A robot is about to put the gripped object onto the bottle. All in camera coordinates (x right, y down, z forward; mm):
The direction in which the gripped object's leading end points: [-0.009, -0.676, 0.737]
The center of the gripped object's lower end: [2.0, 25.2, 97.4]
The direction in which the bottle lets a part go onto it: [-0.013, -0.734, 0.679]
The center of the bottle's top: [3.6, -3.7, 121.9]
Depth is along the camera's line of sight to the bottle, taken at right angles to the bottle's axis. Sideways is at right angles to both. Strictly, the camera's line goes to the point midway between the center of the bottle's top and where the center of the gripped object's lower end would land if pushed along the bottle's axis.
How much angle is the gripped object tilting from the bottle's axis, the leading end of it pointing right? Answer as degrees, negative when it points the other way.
0
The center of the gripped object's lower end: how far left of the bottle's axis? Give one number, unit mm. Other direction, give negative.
2.1
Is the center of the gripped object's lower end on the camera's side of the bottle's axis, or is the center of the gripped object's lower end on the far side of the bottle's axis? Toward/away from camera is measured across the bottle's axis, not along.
Far side
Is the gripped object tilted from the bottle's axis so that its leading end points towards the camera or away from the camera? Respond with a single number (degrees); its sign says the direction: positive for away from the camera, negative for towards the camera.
5
